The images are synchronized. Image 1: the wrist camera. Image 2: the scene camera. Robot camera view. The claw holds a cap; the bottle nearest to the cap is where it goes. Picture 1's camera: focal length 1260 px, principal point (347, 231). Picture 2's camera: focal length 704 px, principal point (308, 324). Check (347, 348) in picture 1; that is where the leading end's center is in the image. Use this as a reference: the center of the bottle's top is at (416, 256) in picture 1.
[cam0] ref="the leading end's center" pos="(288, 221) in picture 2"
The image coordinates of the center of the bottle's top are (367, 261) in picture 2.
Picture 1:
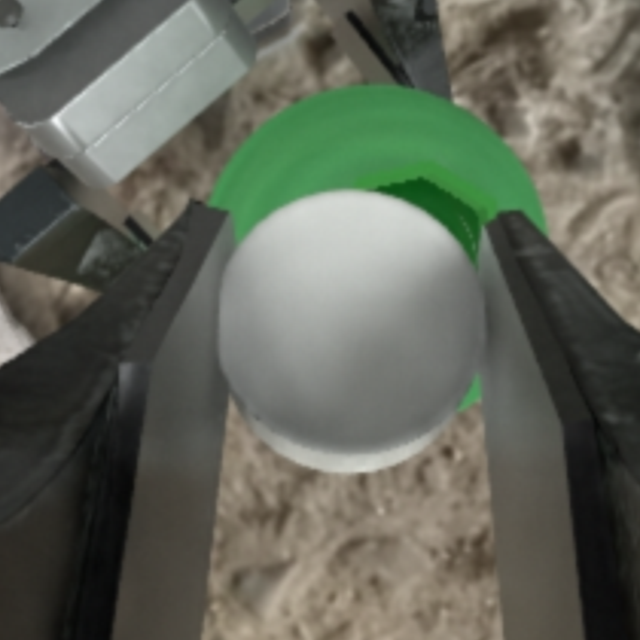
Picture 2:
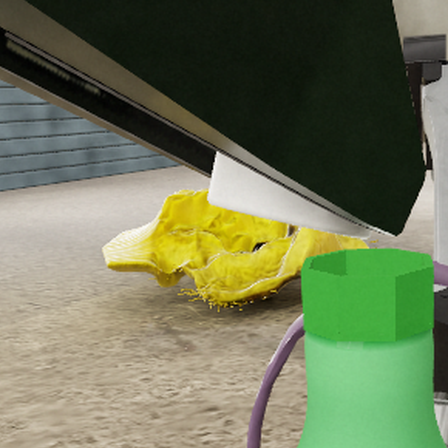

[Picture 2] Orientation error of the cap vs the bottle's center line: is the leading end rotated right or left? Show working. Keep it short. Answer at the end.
Leading end at (288, 221)
10 mm back along its center line: (300, 166)
If it were straight, that would be at (285, 165)
The difference has a component of 14.8 px right
At about 5.64 px/mm, that's 14.8 / 5.64 = 2.6 mm
Its back end leans asin(2.6 / 10) = 15° that way, so its leading end points left
Final answer: Left
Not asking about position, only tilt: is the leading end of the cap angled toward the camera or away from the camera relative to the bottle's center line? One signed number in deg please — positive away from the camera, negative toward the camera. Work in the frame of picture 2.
-8
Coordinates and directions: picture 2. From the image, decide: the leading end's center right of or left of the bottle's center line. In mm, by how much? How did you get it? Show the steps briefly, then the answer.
Leading end at (288, 221), bottle at (367, 261)
Gap along the axis ≈ 7.4 mm
Pushed straight on, it lands at (290, 261)
Its miss has a component of 76.2 px left
Scale that way ≈ 5.51 px/mm
Offset = 76.2 / 5.51 = 13.8 mm
Final answer: 13.8 mm left
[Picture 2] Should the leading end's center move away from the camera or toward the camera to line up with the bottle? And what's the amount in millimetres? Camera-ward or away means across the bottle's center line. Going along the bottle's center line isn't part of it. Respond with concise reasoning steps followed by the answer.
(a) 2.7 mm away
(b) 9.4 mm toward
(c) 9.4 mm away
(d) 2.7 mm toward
Leading end at (288, 221), bottle at (367, 261)
Gap along the axis ≈ 7.4 mm
Pushed straight on, it lands at (290, 261)
Its miss has a component of 3.2 px away from the camera
Scale that way ≈ 1.19 px/mm
Offset = 3.2 / 1.19 = 2.7 mm
Final answer: d
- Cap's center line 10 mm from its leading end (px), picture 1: (349, 327)
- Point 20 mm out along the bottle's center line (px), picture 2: (364, 146)
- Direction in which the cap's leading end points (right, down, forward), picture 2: [-0.22, 0.96, 0.16]
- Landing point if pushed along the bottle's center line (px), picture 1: (346, 344)
